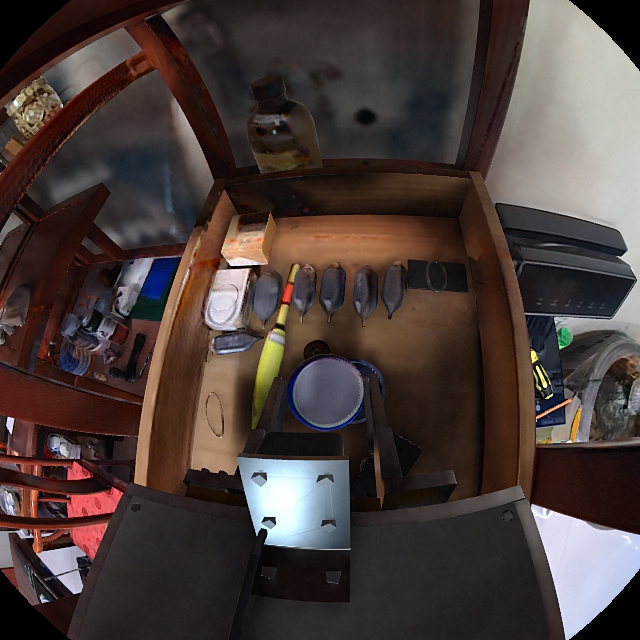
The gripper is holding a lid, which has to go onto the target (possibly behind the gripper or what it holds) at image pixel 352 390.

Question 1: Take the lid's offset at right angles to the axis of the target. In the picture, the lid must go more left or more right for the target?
More right

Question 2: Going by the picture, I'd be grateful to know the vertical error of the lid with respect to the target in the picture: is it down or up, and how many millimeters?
Down, 3.6 mm

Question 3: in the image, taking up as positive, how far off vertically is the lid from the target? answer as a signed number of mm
-3.6 mm

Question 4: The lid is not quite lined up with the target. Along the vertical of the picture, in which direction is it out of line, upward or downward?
Downward
